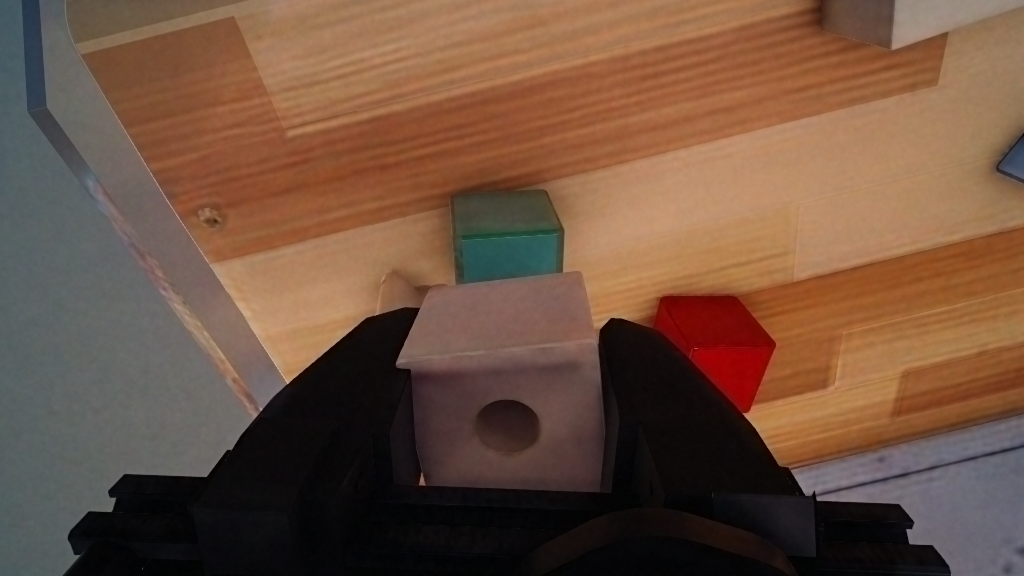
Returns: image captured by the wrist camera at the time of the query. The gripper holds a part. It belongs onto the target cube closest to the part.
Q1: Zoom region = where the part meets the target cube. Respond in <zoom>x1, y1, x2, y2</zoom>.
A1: <zoom>250, 0, 730, 480</zoom>
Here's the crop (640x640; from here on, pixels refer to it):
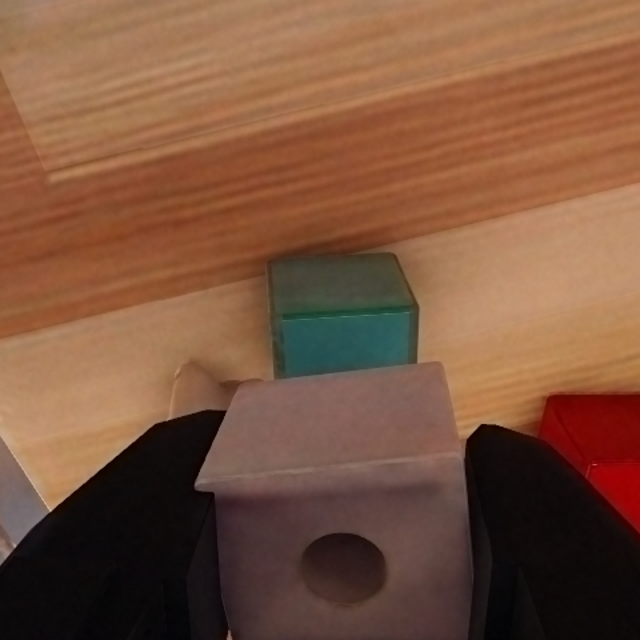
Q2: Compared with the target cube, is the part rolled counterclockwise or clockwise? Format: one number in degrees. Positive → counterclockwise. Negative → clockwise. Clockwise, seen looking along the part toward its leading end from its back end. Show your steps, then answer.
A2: Across its leading end, its midline runs from x=254, y=468 to x=451, y=447
Matched to the target cube, that would run from x=252, y=458 to x=452, y=458
So it's rolled about 7° counterclockwise
Final answer: 7
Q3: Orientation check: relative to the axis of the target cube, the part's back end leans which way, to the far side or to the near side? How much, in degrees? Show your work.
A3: If it were straight, the part would be seen about 39° from end-on
It's seen about 29° from end-on
Its back end leans 39 - 29 = 10° to the near side, so its leading end points to the far side
Final answer: Near side, 10°
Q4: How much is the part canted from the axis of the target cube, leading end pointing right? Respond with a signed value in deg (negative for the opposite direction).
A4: 7
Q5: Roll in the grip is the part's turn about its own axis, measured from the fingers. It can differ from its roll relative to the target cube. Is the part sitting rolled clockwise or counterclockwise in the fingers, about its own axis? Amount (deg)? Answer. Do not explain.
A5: Counterclockwise, 9°
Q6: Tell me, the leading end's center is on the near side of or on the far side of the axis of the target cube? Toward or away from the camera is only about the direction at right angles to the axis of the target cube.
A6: Near side
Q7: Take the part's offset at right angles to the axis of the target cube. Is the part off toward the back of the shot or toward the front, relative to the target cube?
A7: Toward the front
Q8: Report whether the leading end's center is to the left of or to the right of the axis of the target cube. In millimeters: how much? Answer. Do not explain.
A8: Left, 2.1 mm
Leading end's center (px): x=352, y=458
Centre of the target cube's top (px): x=347, y=376
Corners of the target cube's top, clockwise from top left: x=270, y=316, x=420, y=306, x=415, y=430, x=280, y=440
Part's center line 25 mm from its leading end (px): x=345, y=558
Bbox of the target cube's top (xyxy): [270, 306, 420, 440]
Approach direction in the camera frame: [-0.12, -0.53, 0.84]
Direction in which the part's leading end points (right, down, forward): [0.04, -0.40, 0.92]
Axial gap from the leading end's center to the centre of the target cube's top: 38.2 mm
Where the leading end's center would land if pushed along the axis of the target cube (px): x=328, y=336
